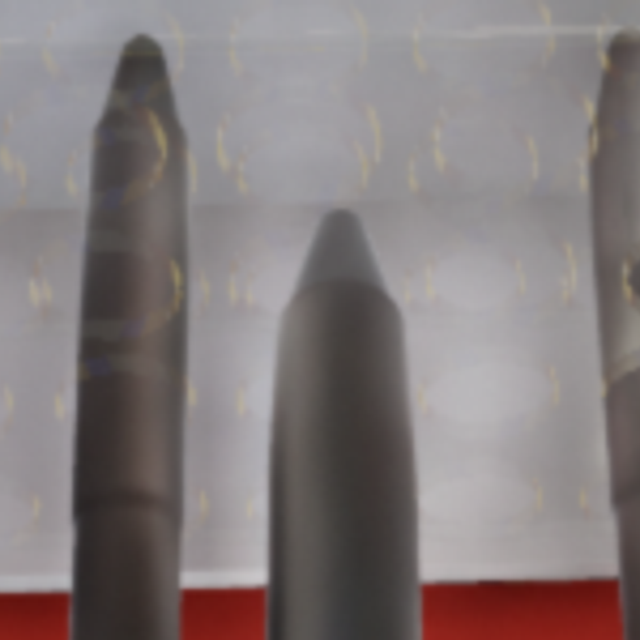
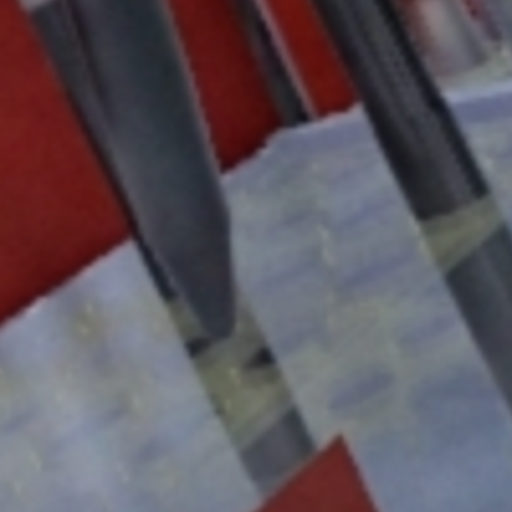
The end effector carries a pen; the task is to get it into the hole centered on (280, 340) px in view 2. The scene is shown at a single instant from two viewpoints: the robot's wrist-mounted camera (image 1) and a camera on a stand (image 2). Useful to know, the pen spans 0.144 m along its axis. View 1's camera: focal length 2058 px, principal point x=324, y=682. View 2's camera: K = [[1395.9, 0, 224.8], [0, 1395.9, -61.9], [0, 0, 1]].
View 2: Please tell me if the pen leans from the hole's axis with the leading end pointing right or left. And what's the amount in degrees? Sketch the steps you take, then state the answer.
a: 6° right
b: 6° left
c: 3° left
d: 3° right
Leading end at x=223, y=335
30 mm back along its center line: x=144, y=91
If it were straight, that would be at x=114, y=96
The difference has a component of 29.9 px right
At about 9.08 px/mm, that's 29.9 / 9.08 = 3.3 mm
Its rear end leans asin(3.3 / 30) = 6° that way, so its leading end points left
Answer: b

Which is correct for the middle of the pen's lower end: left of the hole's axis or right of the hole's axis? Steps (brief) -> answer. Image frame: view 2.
Leading end at x=223, y=335, hole at x=280, y=340
Gap along the axis ≈ 2.6 mm
Pushed straight in, it lands at x=232, y=355
Its miss has a component of 49.6 px left
Scale that way ≈ 8.91 px/mm
Offset = 49.6 / 8.91 = 5.6 mm
Answer: left

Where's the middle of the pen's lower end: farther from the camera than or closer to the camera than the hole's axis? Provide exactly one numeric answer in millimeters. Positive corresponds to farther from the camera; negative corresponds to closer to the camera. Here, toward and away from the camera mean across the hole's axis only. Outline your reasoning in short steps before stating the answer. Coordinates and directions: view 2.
View 2: leading end at x=223, y=335, hole at x=280, y=340
View 1: leading end at x=340, y=219, hole at x=299, y=151
Let g be the gap along the axis, d the offset away from view 2's camera, and s the offset to the right in view 2
s ≈ -5.6 mm
In view 2 it looks 3.2 mm out along the axis: 0.94 g + 0.33 d + 0.01 s = 3.2
In view 1 it looks 3.2 mm across the axis (right is positive): -0.56 d - 0.83 s = 3.2
Solving: g = 2.6 mm, d = 2.6 mm
Answer: 2.6

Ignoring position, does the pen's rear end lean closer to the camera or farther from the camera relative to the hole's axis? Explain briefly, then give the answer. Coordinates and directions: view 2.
If it were straight, the pen would be seen about 72° from end-on
It's seen about 64° from end-on
Its rear end leans 72 - 64 = 8° closer to the camera, so its leading end points farther from the camera
Answer: closer

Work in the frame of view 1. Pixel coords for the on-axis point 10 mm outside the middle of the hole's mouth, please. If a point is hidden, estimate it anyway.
x=301, y=249

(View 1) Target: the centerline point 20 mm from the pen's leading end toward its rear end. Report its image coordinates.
x=341, y=392

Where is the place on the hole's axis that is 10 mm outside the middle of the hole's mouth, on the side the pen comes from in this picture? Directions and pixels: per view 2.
x=244, y=260

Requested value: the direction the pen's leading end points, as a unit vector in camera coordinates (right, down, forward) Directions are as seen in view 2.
[0.29, 0.94, 0.18]

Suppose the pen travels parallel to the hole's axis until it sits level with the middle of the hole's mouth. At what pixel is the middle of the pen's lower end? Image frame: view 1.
x=339, y=195

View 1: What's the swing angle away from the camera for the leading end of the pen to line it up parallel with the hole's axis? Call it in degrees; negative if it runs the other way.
-10

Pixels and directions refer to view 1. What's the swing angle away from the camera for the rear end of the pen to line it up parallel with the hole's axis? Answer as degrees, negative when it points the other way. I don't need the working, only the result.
10
